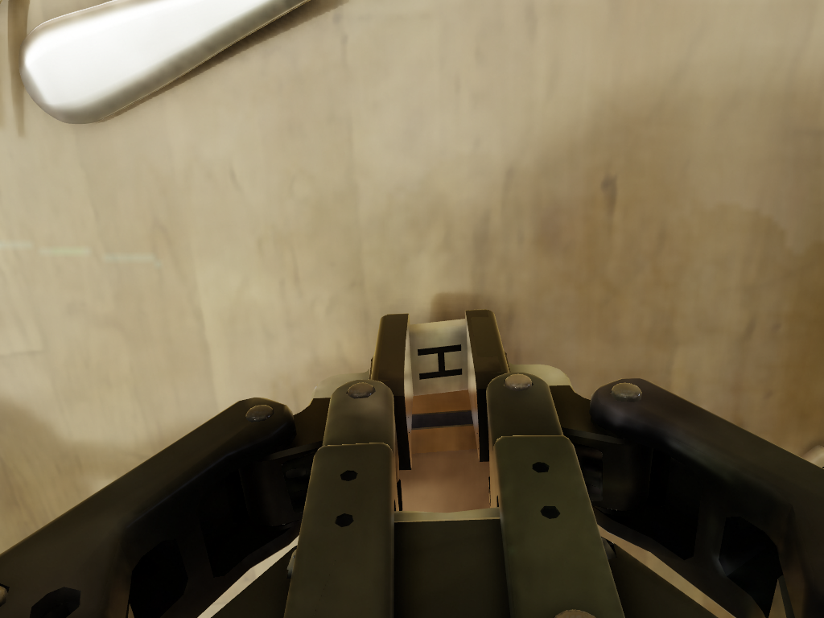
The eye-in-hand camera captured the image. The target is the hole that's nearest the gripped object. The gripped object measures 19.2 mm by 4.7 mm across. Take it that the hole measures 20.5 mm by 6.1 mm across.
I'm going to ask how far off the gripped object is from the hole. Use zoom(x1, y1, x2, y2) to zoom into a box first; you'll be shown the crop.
zoom(360, 290, 520, 450)
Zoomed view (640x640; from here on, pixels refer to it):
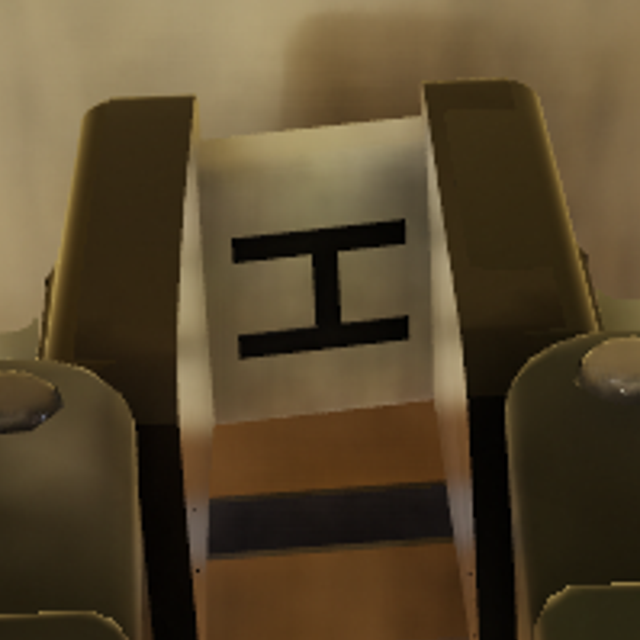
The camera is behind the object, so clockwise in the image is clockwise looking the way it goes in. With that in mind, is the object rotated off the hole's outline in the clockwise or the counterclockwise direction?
It's rotated off in the counterclockwise direction.
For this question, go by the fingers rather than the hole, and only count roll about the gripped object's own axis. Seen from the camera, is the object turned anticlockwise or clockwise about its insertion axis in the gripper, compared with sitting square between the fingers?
Anticlockwise
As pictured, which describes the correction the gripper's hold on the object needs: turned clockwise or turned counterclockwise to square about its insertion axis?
It needs to be turned clockwise.
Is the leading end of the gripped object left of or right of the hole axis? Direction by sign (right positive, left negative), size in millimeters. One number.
-0.4
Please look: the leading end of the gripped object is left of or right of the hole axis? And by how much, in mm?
Left, 0.4 mm
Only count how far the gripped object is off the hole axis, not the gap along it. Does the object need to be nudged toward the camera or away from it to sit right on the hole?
Toward it
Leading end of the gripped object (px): (320, 401)
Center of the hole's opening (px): (332, 519)
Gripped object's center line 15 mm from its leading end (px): (309, 200)
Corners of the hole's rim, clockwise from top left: (179, 505), (477, 483), (490, 533), (182, 556)
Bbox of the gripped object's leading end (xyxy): [174, 366, 468, 436]
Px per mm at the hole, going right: 14.8
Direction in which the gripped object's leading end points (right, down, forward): [0.06, 0.91, 0.42]
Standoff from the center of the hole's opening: 8.7 mm
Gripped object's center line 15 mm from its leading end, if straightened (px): (309, 198)
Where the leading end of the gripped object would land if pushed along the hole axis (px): (325, 512)
